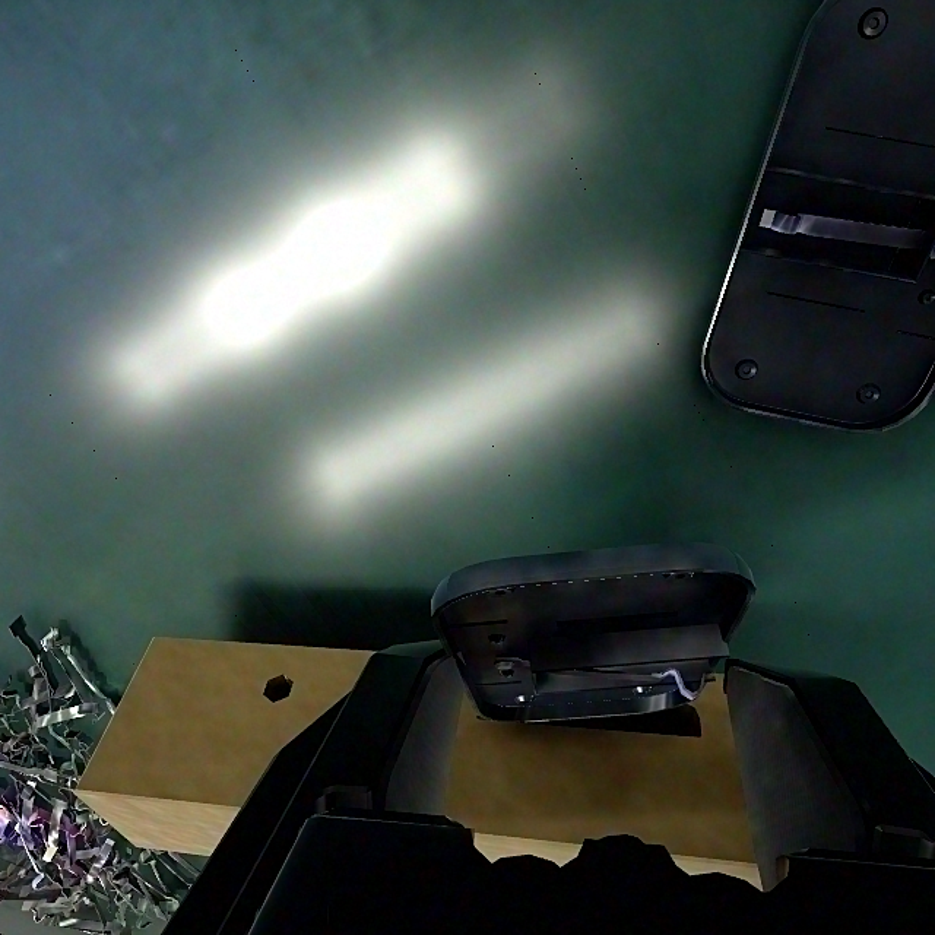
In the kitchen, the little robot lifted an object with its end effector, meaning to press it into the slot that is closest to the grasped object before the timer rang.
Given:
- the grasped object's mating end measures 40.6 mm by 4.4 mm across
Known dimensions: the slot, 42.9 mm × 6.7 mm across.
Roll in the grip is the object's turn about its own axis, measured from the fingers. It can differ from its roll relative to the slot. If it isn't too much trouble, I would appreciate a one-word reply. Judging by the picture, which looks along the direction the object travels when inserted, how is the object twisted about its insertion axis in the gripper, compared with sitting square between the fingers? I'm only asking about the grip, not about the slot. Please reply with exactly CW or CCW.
CCW
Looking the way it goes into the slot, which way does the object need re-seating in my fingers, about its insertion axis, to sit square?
Clockwise
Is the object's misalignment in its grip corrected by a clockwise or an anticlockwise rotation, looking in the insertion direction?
Clockwise
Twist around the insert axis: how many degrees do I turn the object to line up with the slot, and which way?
9°, clockwise
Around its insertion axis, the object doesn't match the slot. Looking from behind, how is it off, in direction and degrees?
Counter-clockwise by 9°
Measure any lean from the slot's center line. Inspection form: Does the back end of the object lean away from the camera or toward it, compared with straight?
The back end leans 15° toward the camera.
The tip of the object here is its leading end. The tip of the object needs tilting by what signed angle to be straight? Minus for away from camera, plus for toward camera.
+15°
